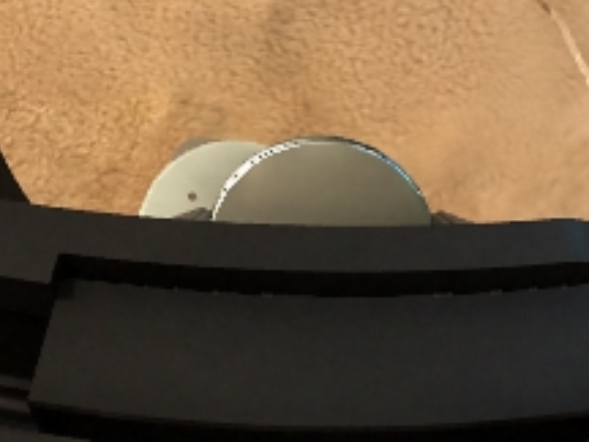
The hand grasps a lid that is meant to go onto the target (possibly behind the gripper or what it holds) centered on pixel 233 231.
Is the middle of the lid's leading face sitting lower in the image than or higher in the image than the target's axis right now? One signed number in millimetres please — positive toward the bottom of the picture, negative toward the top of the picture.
2.4

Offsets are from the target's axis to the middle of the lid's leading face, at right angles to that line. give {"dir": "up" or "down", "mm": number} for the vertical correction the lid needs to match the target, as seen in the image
{"dir": "up", "mm": 2.4}

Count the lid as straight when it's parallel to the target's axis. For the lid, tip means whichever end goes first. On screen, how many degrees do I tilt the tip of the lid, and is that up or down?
10°, down

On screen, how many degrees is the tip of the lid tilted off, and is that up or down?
10°, up

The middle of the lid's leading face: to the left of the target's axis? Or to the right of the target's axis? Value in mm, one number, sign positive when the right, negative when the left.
17.1

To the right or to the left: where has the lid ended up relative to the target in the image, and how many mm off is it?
To the right, 17.1 mm
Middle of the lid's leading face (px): (320, 244)
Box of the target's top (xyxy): [137, 140, 331, 325]
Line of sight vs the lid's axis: 6°

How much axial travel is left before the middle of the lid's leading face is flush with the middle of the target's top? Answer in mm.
Hard to tell when looking along the axis: probably 0 to 16 mm. A side view would settle it.
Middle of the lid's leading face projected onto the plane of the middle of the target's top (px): (320, 245)
